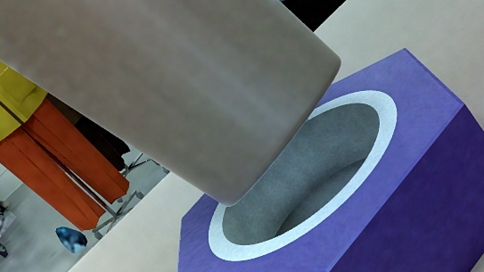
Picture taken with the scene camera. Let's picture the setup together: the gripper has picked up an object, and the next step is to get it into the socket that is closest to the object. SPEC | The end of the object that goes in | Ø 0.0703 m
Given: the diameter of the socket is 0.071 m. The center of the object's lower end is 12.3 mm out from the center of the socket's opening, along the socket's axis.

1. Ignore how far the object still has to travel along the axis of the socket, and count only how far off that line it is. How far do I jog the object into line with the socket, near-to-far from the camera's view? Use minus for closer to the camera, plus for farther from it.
-2.6 mm

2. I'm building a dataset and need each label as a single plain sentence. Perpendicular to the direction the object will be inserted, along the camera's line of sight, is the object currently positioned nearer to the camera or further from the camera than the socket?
It is positioned further from the camera.

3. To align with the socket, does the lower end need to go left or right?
left

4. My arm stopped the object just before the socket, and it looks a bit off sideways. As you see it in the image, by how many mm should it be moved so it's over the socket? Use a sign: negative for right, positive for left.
+5.1 mm

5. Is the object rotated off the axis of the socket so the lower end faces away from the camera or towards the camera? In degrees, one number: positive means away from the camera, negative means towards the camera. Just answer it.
-16

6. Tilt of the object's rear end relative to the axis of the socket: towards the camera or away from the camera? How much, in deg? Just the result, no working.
away, 16°

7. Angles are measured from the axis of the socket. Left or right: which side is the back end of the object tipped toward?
Left
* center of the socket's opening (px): (296, 170)
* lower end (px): (285, 135)
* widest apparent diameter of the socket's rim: 197 px
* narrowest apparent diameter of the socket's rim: 79 px
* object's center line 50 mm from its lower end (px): (173, 48)
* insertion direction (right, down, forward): [0.62, 0.68, 0.40]
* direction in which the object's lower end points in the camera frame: [0.79, 0.60, 0.12]
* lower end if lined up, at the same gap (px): (276, 146)
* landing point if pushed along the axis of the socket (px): (305, 159)
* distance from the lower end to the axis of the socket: 5.8 mm
